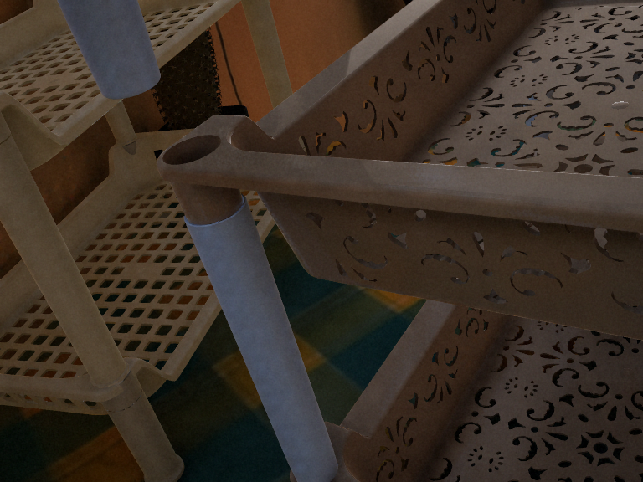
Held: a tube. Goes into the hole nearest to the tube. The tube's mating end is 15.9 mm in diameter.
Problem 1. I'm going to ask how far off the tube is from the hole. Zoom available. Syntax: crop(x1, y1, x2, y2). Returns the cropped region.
crop(0, 0, 280, 280)
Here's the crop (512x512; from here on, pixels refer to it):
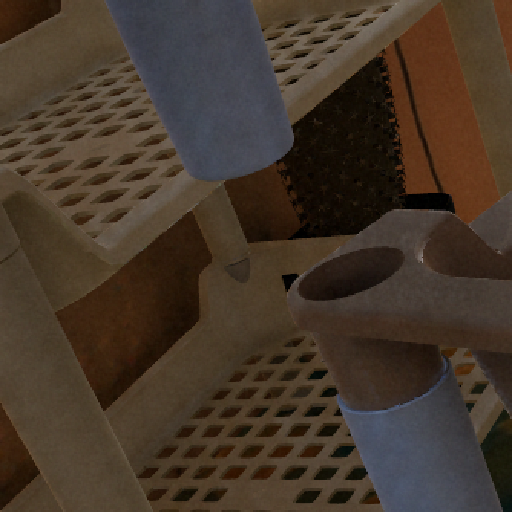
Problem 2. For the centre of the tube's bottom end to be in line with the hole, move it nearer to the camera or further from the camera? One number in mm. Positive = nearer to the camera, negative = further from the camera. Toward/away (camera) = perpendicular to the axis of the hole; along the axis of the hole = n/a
-0.6
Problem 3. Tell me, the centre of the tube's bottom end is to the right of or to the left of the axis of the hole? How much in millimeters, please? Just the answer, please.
Left, 8.3 mm
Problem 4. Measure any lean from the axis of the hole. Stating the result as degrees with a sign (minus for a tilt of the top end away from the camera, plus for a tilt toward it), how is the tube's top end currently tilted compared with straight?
+5°
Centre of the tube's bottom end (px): (241, 155)
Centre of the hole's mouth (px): (351, 273)
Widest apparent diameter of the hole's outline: 113 px
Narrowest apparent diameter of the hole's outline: 41 px
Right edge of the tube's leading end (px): (295, 138)
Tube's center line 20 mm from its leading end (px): (184, 12)
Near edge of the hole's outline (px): (360, 293)
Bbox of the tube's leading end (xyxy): [187, 130, 295, 182]
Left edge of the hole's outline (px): (297, 292)
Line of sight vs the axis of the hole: 69°
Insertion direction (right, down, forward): [0.24, 0.82, 0.53]
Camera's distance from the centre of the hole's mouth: 19.1 cm
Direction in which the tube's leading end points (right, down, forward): [0.20, 0.78, 0.59]
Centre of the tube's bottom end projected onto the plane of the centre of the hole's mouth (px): (298, 294)
